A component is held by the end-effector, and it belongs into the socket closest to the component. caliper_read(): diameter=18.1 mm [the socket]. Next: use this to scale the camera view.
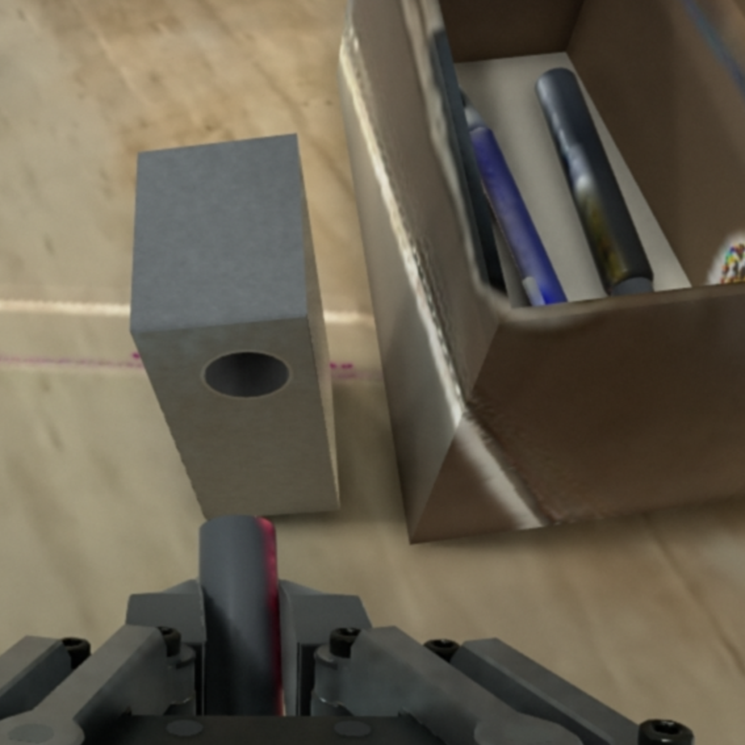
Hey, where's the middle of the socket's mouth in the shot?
[246, 375]
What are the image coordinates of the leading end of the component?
[237, 532]
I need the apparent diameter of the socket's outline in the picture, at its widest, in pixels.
85 px
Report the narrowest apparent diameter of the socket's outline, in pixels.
45 px
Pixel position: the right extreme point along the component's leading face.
[276, 531]
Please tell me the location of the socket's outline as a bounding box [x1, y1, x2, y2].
[204, 352, 289, 397]
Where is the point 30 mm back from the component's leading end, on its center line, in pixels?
[240, 682]
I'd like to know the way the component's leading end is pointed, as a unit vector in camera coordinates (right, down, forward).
[0.00, -0.83, 0.55]
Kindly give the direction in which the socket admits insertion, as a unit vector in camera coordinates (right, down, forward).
[0.01, -0.84, 0.54]
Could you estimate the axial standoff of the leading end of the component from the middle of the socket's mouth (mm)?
36 mm
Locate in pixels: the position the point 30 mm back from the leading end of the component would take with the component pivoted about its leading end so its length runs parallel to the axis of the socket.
[239, 683]
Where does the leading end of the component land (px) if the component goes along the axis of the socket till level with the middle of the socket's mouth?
[234, 375]
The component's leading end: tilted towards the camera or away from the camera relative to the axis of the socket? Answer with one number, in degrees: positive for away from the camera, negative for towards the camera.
1
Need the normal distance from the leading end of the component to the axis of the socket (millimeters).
3 mm
